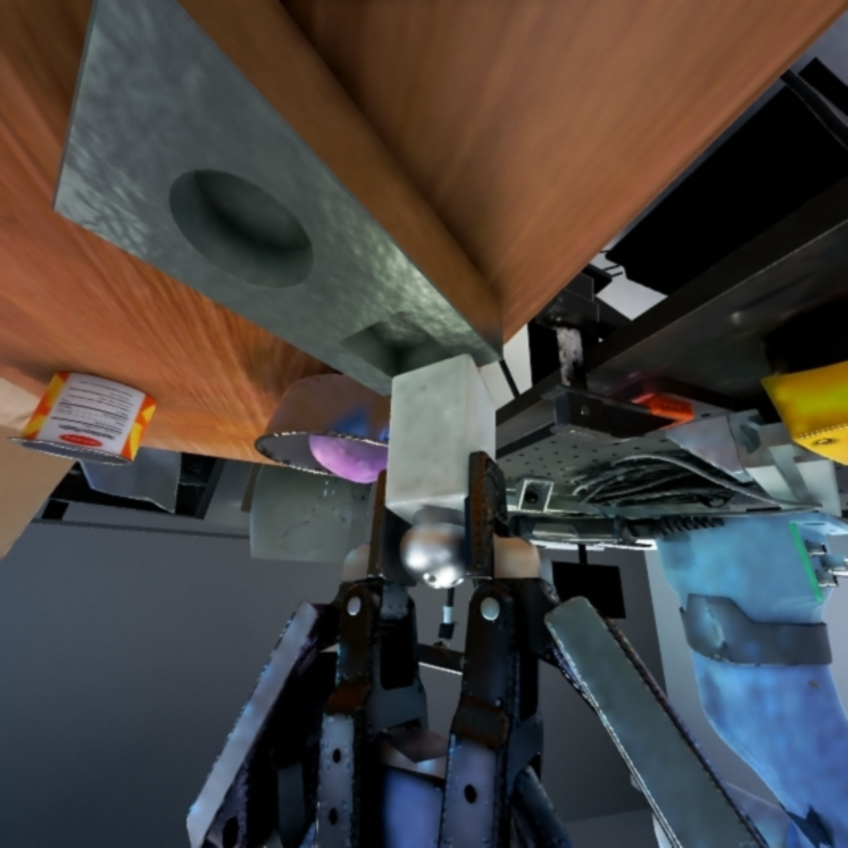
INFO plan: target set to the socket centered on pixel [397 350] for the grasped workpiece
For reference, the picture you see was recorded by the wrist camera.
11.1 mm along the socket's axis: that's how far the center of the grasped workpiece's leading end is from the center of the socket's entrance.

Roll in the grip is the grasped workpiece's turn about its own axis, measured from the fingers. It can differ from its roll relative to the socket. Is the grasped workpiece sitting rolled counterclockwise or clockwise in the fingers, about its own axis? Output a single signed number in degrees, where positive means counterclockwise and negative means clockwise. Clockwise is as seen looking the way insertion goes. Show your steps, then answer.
Across its leading end, its midline runs from (411, 401) to (484, 380)
Square in the fingers, that would run from (411, 401) to (483, 379)
So it's rolled about 2° clockwise
Answer: -2
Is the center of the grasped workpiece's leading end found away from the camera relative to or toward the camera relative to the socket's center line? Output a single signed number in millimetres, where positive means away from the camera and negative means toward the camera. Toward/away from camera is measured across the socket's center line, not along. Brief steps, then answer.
Leading end at (445, 391), socket at (397, 350)
Gap along the axis ≈ 11.1 mm
Pushed straight in, it lands at (447, 369)
Its miss has a component of 14.2 px away from the camera
Scale that way ≈ 1.25 px/mm
Offset = 14.2 / 1.25 = 11.4 mm
Answer: 11.4
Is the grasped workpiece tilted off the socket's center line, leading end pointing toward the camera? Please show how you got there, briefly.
If it were straight, the grasped workpiece would be seen about 63° from end-on
It's seen about 48° from end-on
Its back end leans 63 - 48 = 15° toward the camera, so its leading end points away from the camera
Answer: No
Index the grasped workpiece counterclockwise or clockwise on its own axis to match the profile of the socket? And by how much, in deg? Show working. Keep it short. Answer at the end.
Across its leading end, its midline runs from (411, 401) to (484, 380)
Matched to the socket, that would run from (414, 404) to (481, 376)
So it's rolled about 10° clockwise
Answer: Counterclockwise, 10 deg
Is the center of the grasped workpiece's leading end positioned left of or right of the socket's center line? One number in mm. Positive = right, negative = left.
22.1
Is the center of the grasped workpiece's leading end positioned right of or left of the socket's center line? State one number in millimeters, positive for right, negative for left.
22.1
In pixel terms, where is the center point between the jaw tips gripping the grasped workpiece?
(440, 470)
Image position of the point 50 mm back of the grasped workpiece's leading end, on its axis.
(441, 497)
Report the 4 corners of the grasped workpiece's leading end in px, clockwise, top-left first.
(391, 376), (469, 350), (496, 405), (428, 422)
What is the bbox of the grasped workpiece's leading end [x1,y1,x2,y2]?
[391, 350, 496, 422]
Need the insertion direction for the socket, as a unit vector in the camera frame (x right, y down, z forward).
[0.07, -0.93, 0.36]
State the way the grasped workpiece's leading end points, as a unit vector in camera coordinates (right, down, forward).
[0.07, -0.81, 0.59]
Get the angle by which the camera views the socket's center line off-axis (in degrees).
57 deg
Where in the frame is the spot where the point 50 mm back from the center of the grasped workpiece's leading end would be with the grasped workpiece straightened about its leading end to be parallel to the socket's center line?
(439, 506)
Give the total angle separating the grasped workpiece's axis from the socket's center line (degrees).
15 deg
